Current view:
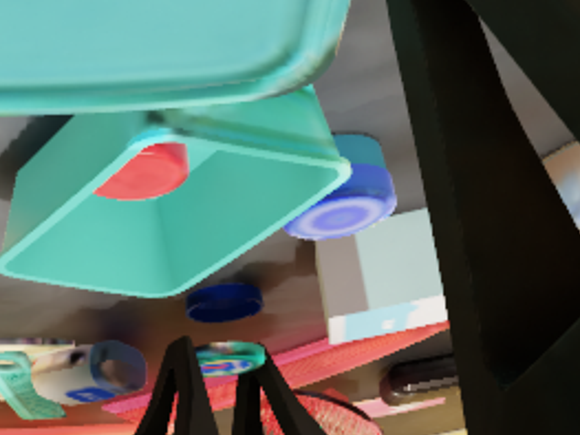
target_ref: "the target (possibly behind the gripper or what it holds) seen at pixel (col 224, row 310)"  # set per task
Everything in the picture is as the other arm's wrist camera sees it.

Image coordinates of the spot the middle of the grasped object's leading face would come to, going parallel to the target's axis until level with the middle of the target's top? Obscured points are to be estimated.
x=218, y=313
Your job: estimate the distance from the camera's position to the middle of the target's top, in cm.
47.9 cm
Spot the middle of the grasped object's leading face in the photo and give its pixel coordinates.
x=222, y=353
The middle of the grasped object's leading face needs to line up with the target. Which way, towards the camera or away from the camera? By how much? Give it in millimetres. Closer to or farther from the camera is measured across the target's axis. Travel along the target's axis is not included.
Hard to tell from this view: somewhere between 10.0 mm towards and 4.0 mm away. I'd look again from closer, or from another side.
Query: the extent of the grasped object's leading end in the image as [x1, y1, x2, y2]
[180, 341, 264, 365]
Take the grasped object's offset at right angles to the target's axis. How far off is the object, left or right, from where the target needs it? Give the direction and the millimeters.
2.9 mm left
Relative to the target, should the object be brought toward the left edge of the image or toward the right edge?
It should be brought toward the right edge.
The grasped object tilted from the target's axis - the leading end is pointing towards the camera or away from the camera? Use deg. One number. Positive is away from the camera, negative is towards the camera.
0
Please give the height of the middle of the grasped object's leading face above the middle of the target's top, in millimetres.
20.2 mm
